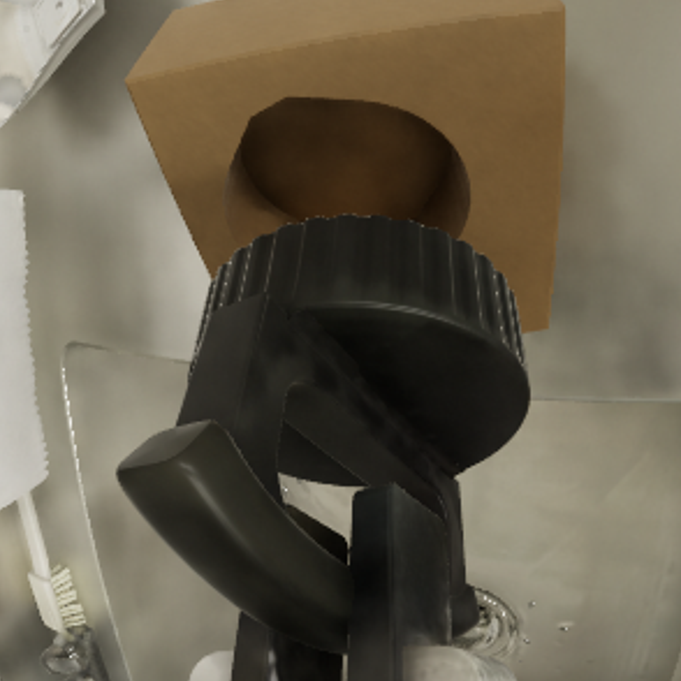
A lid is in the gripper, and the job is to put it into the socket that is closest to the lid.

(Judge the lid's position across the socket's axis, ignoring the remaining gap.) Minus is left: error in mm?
2.3 mm

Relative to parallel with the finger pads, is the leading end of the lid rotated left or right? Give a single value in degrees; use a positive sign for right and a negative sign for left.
0.7

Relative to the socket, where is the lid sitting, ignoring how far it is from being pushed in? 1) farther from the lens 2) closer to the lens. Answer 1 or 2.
2

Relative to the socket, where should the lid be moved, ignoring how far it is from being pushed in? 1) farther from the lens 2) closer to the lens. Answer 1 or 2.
1

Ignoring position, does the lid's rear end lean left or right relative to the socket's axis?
left

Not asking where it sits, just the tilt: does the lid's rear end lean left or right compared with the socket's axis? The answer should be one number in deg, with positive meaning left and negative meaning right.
4.0
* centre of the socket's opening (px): (348, 209)
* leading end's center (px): (360, 334)
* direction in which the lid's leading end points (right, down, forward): [0.04, -0.64, 0.77]
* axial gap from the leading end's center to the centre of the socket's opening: 50.3 mm
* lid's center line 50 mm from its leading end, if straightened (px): (369, 556)
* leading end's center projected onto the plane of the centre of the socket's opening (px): (355, 194)
